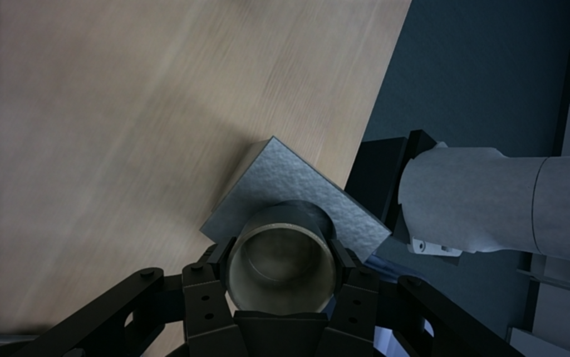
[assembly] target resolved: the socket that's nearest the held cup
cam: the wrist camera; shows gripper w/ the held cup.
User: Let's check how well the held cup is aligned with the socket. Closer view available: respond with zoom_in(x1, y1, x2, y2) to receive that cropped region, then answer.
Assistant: zoom_in(180, 150, 380, 350)
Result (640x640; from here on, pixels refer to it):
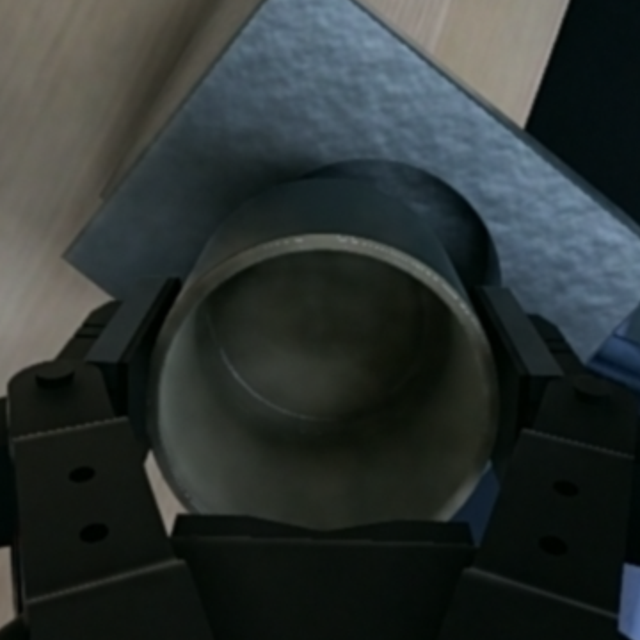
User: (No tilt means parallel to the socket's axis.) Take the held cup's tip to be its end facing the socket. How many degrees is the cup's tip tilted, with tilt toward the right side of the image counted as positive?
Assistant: -4°
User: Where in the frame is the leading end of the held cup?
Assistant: (324, 308)
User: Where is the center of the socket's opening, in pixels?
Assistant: (369, 287)
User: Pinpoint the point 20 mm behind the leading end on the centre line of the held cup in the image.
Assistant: (323, 353)
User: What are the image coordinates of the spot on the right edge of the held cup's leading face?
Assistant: (456, 322)
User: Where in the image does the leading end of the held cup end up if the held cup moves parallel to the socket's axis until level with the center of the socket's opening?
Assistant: (328, 284)
